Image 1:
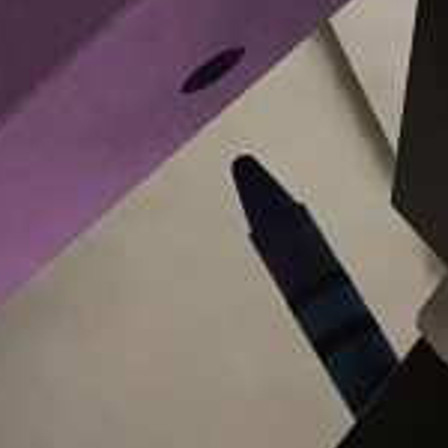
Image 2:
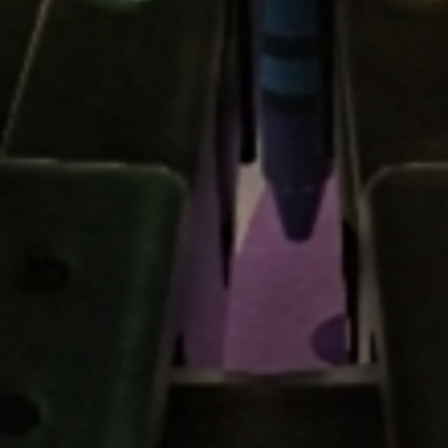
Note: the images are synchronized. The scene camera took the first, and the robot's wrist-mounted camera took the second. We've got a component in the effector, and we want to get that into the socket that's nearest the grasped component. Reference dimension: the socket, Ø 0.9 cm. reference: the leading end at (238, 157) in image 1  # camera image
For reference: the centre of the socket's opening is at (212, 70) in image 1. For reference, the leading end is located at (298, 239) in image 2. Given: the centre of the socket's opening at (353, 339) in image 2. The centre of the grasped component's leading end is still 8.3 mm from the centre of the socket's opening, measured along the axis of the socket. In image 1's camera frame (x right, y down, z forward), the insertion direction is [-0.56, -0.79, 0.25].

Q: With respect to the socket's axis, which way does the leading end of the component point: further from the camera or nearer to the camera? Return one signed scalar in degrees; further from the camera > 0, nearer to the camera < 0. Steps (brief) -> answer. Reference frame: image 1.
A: If it were straight, the component would be seen about 76° from end-on
It's seen about 73° from end-on
Its rear end leans 76 - 73 = 3° nearer to the camera, so its leading end points further from the camera
=> 3
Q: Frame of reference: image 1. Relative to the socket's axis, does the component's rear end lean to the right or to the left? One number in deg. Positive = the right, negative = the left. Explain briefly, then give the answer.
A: Leading end at (238, 157)
30 mm back along its center line: (366, 371)
If it were straight, that would be at (382, 364)
The difference has a component of 17.2 px to the left
At about 8.67 px/mm, that's 17.2 / 8.67 = 2.0 mm
Its rear end leans asin(2.0 / 30) = 4° that way, so its leading end points to the right
=> -4
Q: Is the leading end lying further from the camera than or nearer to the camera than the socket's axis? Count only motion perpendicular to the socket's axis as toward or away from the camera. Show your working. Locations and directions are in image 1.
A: Image 1: leading end at (238, 157), socket at (212, 70)
Image 2: leading end at (298, 239), socket at (353, 339)
Let g be the gap along the axis, d the offset away from image 1's camera, and s the offset to the right in image 1
s ≈ -3.3 mm
In image 1 it looks 10.2 mm out along the axis: 0.96 g + 0.27 d = 10.2
In image 2 it looks -4.6 mm across the axis (right is positive): -0.79 d - 0.61 s = -4.6
Solving: g = 8.3 mm, d = 8.4 mm
=> further
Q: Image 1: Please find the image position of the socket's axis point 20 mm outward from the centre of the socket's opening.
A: (309, 208)
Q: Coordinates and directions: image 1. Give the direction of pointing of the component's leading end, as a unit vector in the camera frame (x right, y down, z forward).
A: [-0.50, -0.81, 0.31]
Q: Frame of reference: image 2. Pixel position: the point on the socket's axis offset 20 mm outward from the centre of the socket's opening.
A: (336, 188)
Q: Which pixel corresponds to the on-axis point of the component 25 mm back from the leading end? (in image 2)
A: (295, 35)
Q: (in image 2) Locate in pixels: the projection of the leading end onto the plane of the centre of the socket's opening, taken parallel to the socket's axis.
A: (306, 298)
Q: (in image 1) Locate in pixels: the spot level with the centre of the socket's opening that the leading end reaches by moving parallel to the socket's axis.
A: (200, 102)
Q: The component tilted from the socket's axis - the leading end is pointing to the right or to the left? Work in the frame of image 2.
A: left
